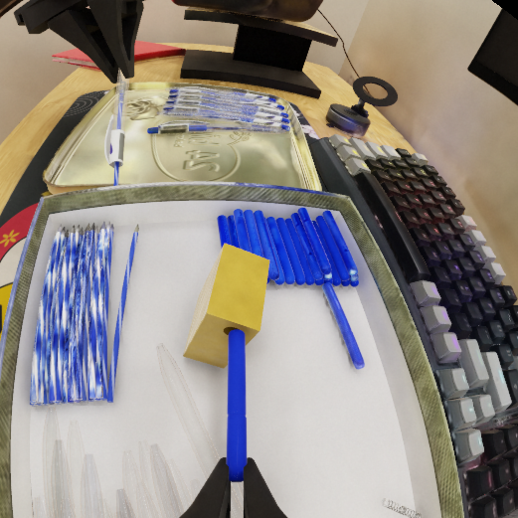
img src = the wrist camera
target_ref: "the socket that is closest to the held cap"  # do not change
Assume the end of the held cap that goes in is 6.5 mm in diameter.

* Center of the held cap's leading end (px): (236, 334)
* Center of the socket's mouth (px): (232, 332)
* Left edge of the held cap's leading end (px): (228, 333)
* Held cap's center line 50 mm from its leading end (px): (236, 463)
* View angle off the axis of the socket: 60°
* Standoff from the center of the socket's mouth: 1 mm
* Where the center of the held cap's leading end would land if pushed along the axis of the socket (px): (236, 332)
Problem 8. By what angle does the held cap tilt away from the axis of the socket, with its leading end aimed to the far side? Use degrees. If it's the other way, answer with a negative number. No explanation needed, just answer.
6
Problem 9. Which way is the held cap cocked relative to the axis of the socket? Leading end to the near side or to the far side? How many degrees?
Far side, 6°
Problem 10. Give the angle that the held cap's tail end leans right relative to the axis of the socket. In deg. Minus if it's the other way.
8
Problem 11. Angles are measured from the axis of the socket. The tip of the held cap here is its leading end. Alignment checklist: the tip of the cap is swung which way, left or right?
left
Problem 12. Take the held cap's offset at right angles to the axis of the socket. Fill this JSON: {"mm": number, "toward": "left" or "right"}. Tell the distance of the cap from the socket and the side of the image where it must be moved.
{"mm": 2, "toward": "left"}
